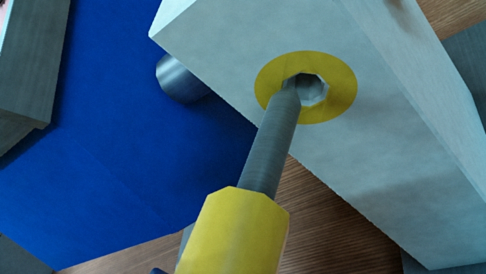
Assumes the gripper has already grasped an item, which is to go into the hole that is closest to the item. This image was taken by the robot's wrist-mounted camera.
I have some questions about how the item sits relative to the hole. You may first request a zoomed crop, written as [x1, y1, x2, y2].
[230, 20, 420, 210]
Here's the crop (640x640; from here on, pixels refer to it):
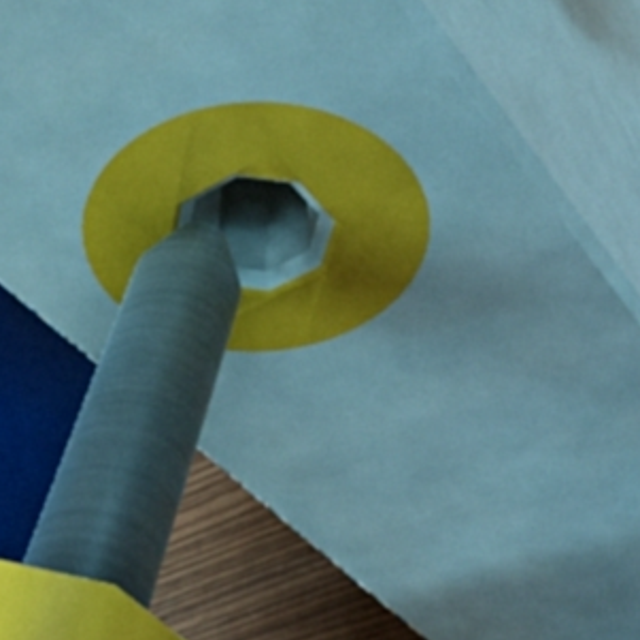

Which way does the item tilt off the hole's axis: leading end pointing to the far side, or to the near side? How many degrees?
3 degrees to the far side

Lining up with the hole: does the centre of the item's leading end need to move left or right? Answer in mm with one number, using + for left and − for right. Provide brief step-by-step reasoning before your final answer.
Leading end at [202, 240], hole at [251, 239]
Gap along the axis ≈ 1.1 mm
Pushed straight in, it lands at [202, 230]
Its miss has a component of 49.4 px left
Scale that way ≈ 13.32 px/mm
Offset = 49.4 / 13.32 = 3.7 mm
Final answer: -3.7

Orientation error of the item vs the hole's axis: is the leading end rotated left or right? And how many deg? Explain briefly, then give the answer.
Leading end at [202, 240]
30 mm back along its center line: [93, 562]
If it were straight, that would be at [185, 589]
The difference has a component of 91.6 px left
At about 16.49 px/mm, that's 91.6 / 16.49 = 5.6 mm
Its tail end leans asin(5.6 / 30) = 11° that way, so its leading end points right
Final answer: 11 degrees right

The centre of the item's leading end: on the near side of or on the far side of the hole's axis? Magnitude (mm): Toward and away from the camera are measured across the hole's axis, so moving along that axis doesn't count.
0.9 mm to the near side

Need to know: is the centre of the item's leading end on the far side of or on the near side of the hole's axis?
Near side

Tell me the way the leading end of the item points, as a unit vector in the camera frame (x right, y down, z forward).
[0.30, -0.72, 0.63]

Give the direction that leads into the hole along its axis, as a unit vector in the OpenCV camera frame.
[0.11, -0.78, 0.62]

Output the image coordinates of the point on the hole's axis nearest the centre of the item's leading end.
[251, 249]
